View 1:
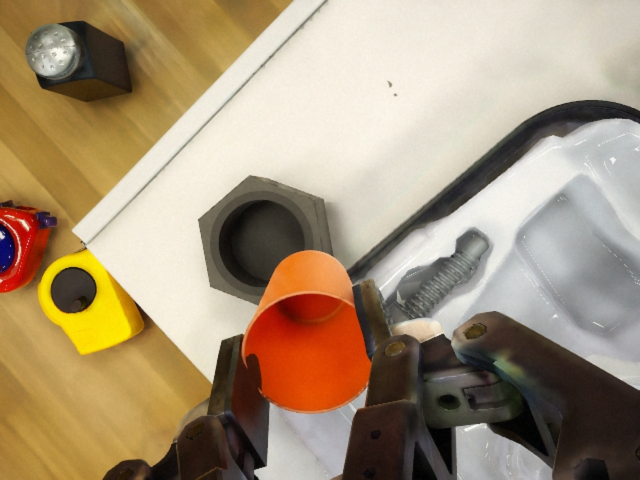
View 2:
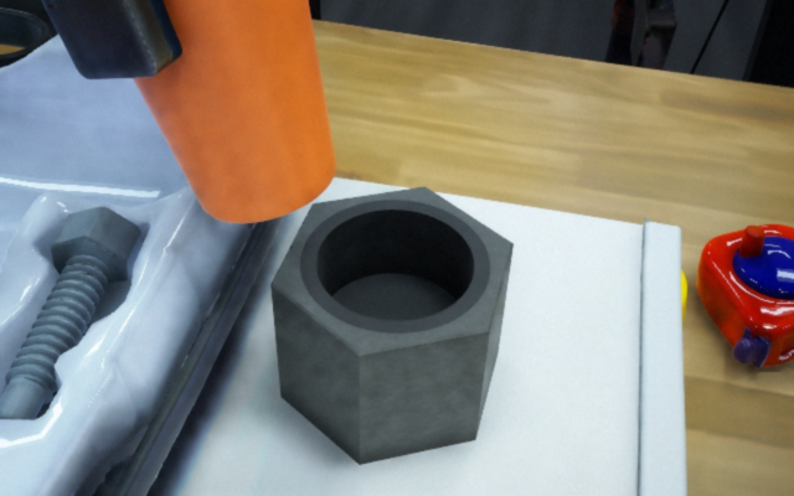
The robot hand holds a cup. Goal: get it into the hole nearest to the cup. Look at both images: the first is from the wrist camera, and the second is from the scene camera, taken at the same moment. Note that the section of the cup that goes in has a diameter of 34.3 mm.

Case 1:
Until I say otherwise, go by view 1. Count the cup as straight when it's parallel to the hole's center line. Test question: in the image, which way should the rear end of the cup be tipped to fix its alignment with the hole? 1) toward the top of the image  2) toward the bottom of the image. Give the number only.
1
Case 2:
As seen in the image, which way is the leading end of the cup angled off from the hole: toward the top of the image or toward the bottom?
top
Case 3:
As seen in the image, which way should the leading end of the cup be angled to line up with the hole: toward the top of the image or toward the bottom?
bottom
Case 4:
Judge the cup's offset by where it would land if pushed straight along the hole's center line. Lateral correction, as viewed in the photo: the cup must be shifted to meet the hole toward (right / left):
Left
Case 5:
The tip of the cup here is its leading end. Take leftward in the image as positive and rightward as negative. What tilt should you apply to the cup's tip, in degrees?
-6.4°
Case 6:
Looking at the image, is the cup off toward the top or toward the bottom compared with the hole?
It's off toward the bottom of the image.
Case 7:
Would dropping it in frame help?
No
